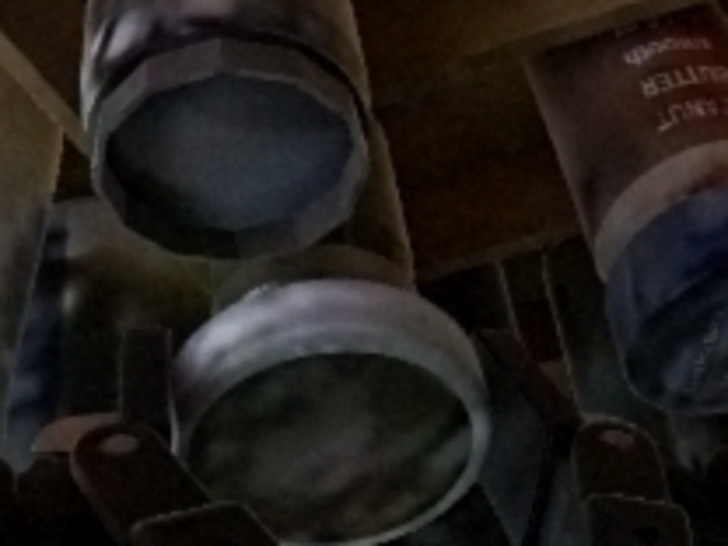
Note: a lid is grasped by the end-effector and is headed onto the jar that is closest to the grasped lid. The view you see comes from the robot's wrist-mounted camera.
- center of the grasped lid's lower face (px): [322, 404]
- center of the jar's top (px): [230, 175]
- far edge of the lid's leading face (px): [326, 504]
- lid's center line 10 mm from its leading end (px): [329, 449]
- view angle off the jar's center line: 44.1°
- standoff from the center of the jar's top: 36.8 mm
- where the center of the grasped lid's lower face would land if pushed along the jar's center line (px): [305, 240]

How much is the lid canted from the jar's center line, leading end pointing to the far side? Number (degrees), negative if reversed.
11.2

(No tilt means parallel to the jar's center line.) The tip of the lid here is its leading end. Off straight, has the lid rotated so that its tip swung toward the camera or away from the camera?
Away from the camera

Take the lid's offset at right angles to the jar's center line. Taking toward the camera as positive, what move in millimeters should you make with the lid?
18.5 mm

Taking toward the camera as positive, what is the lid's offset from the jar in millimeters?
-18.5 mm

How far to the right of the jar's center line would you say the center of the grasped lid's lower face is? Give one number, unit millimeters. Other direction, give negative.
12.5

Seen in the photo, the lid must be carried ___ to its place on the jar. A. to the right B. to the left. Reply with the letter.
B

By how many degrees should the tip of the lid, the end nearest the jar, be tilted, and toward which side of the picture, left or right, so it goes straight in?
1.7° to the right

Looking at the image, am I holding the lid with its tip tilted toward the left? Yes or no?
Yes
